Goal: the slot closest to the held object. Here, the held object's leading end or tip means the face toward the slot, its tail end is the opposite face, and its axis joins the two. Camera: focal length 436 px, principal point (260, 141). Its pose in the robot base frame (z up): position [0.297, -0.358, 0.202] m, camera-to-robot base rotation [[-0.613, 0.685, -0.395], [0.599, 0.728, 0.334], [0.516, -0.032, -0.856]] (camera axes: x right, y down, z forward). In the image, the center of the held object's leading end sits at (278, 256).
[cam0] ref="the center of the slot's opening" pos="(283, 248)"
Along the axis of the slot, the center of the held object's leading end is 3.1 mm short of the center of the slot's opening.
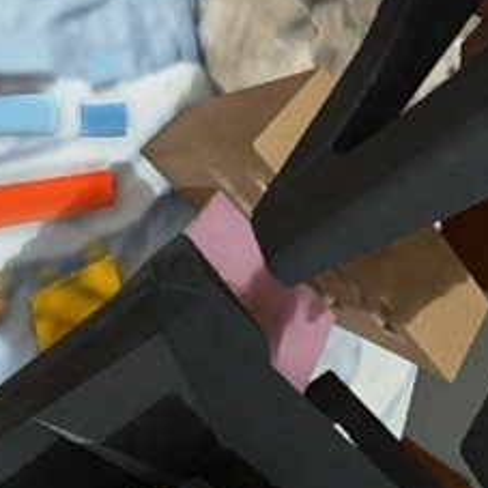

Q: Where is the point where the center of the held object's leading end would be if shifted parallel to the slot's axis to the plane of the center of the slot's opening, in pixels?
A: (283, 249)
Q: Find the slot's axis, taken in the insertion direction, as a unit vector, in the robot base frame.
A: [-1.00, 0.00, 0.00]
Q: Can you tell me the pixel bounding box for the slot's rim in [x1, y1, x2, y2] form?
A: [214, 176, 345, 312]
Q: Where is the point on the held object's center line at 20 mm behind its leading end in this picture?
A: (251, 302)
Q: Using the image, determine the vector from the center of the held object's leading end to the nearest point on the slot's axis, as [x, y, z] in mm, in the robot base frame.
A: [0.0, -1.1, 1.1]
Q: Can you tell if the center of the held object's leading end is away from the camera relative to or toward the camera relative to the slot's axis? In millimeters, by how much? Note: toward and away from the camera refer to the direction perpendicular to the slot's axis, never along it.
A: Unclear from this view: probably between 8.0 mm toward and 6.0 mm away. I'd look again from closer, or from another side.
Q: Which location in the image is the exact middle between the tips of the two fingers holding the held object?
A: (247, 318)
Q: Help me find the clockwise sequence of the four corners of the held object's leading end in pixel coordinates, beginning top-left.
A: (215, 192), (220, 190), (336, 314), (329, 314)
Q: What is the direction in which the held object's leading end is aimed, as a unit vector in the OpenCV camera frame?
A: [0.48, -0.62, 0.61]
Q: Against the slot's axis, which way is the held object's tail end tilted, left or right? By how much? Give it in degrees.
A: Right, 6.1°
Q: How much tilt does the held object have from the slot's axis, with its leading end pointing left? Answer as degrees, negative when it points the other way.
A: +6.1
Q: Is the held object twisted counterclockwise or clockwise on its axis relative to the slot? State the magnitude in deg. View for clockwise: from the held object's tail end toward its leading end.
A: Counterclockwise, 5.2°
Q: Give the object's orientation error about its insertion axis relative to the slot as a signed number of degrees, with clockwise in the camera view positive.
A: -5.2°
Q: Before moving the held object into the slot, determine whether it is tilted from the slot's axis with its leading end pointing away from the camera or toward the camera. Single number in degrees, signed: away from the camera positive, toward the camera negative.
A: +13.7
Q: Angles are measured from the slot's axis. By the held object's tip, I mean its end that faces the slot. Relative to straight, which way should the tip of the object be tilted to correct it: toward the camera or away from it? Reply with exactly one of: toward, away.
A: toward
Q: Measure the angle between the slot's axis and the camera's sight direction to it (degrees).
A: 75.4°
